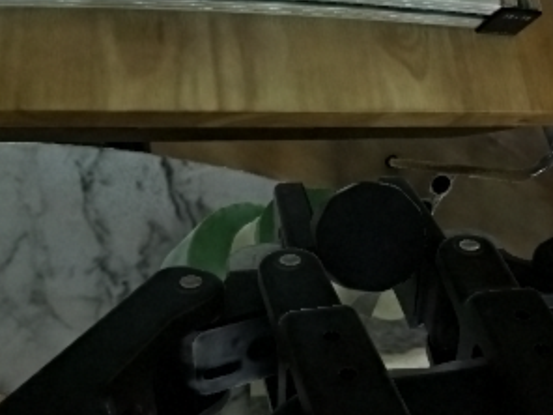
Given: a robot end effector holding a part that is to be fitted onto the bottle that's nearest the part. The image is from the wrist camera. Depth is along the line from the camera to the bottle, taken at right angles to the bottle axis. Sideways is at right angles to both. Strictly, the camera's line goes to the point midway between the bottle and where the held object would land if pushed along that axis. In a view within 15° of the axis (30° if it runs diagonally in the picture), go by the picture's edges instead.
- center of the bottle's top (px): (324, 224)
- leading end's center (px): (358, 237)
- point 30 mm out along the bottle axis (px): (370, 199)
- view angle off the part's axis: 10 deg
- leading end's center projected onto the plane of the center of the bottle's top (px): (307, 258)
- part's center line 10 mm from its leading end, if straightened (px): (377, 228)
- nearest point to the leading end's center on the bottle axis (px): (377, 195)
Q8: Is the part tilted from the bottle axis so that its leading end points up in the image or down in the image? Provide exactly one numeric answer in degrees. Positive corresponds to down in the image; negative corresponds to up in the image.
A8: -4
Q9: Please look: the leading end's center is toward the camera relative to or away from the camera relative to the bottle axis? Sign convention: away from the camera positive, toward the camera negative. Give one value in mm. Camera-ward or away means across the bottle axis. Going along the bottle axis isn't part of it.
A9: -8.7
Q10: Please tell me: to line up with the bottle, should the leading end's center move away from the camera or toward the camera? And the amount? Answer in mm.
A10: away, 8.7 mm
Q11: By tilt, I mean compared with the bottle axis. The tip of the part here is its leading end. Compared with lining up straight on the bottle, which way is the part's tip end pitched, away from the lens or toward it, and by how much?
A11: Away from the lens, 17°
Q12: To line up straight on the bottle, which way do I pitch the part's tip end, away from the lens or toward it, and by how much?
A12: Toward the lens, 17°
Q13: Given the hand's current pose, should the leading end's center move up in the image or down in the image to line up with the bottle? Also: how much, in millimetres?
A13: up, 6.4 mm
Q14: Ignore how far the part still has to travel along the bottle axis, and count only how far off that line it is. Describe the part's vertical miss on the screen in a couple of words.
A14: Too far down
